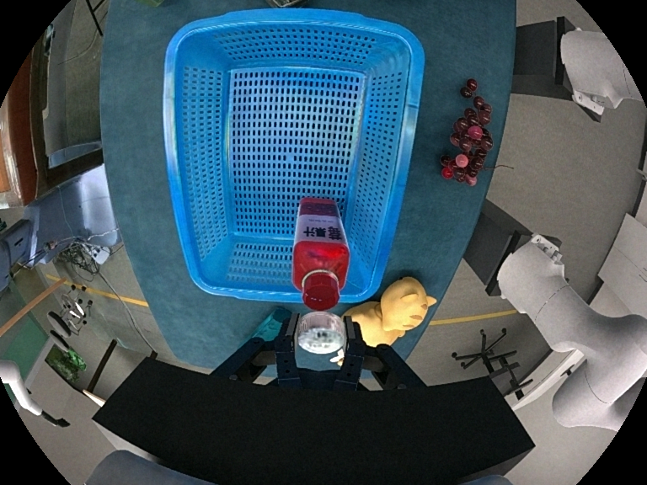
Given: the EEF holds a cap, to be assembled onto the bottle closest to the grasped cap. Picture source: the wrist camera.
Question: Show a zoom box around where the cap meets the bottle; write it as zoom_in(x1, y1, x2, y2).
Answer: zoom_in(270, 260, 370, 360)
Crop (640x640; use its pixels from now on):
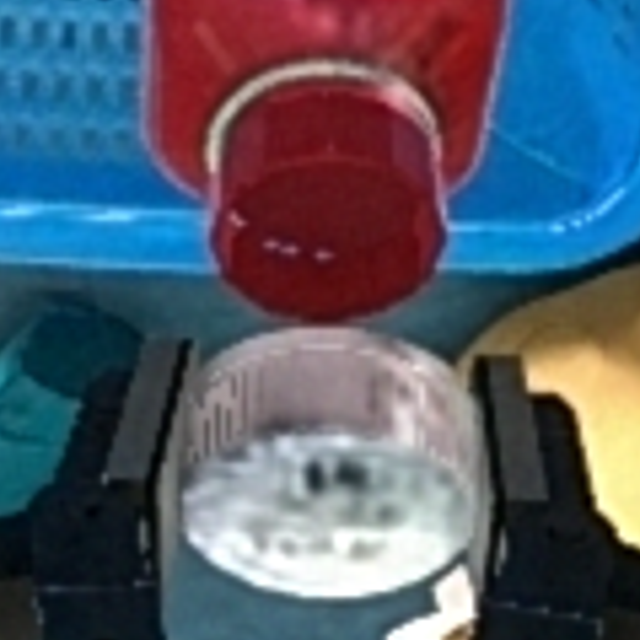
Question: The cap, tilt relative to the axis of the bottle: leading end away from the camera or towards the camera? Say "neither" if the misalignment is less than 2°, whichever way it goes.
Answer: neither
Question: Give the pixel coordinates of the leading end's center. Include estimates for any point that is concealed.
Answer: (329, 423)
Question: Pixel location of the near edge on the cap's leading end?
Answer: (324, 327)
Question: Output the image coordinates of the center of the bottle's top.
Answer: (328, 242)
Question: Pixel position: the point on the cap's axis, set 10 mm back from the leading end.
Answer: (326, 481)
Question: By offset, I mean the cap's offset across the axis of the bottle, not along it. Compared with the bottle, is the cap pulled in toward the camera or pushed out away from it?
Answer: Pushed out
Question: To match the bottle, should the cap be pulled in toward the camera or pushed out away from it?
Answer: Pulled in
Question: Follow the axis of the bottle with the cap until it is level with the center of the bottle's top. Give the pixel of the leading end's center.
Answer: (324, 303)
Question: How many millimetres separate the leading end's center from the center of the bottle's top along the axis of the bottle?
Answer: 23.0 mm
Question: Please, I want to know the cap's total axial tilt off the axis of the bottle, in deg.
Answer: 4
